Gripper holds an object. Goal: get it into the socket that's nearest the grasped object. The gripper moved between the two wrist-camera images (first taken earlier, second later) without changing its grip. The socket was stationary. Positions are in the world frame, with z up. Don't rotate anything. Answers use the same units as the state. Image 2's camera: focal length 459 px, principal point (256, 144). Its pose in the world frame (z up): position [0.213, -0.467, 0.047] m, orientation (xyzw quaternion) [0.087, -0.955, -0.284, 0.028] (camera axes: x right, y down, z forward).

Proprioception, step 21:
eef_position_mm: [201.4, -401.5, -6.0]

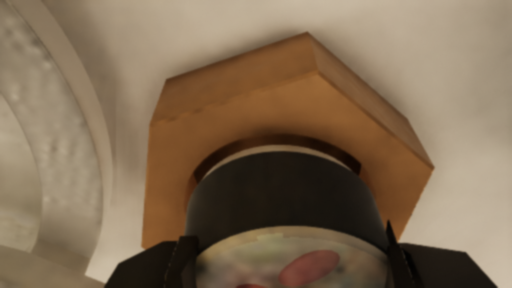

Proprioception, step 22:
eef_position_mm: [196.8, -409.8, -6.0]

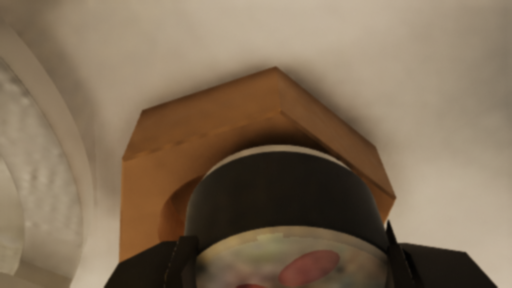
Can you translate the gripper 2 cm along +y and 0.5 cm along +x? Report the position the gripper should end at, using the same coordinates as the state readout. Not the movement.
[201.8, -389.8, -6.0]

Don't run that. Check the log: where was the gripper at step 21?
[201.4, -401.5, -6.0]
